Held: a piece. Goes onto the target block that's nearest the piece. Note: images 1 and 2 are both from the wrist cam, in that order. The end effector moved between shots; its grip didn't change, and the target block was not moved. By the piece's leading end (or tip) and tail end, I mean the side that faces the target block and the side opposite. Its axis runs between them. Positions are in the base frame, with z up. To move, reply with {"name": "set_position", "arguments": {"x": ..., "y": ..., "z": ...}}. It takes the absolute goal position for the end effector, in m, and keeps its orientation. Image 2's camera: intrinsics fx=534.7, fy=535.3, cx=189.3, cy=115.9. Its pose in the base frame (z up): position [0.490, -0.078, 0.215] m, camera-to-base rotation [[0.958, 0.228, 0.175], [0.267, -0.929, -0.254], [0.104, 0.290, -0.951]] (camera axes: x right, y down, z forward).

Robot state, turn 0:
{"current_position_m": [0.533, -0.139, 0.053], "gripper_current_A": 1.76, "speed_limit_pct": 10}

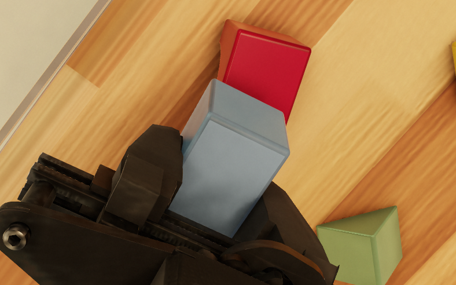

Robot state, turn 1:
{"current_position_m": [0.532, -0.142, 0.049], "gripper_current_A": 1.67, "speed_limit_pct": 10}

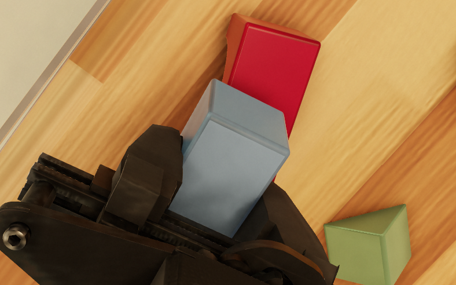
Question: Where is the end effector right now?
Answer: [0.532, -0.142, 0.049]
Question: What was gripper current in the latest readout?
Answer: 1.67 A
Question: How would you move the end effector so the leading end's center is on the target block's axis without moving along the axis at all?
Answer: {"name": "set_position", "arguments": {"x": 0.547, "y": -0.122, "z": 0.049}}
